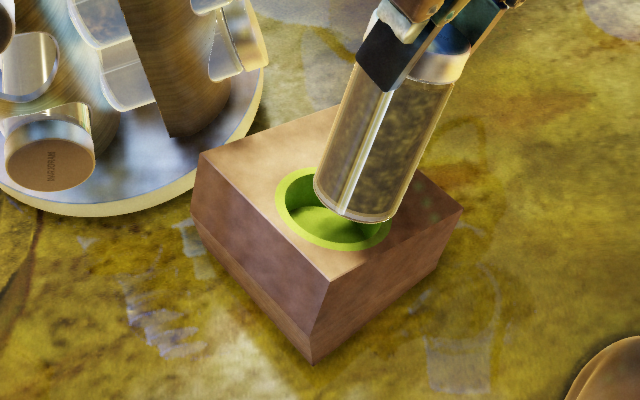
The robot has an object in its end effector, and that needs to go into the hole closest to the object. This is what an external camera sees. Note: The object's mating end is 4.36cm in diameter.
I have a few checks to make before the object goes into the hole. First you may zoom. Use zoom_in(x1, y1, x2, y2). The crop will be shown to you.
zoom_in(220, 30, 450, 260)
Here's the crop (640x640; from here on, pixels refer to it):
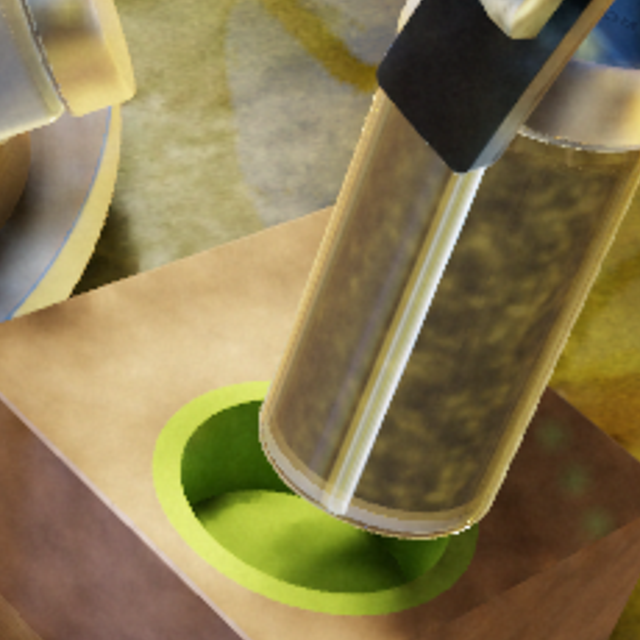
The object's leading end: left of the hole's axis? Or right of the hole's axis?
right
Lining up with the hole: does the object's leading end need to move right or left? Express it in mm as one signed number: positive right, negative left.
-7.6
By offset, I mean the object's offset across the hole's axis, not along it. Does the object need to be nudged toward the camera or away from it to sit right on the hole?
Toward it
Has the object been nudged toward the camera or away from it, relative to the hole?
Away from it
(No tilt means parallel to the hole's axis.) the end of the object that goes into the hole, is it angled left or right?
left
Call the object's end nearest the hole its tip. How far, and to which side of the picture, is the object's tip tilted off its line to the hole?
2° to the left
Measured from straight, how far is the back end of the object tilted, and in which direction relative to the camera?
6°, away from the camera
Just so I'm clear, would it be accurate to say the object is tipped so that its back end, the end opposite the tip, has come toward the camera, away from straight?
No
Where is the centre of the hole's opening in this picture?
(317, 491)
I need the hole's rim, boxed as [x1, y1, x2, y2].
[179, 398, 451, 593]
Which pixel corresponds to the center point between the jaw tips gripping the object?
(515, 98)
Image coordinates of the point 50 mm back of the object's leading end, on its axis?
(470, 227)
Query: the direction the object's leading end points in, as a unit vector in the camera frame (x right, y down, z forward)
[-0.29, 0.77, 0.57]
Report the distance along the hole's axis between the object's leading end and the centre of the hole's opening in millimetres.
7.4 mm
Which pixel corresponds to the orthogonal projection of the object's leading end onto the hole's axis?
(327, 461)
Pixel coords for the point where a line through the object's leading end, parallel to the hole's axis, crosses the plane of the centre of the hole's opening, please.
(361, 495)
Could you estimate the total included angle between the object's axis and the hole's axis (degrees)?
6°
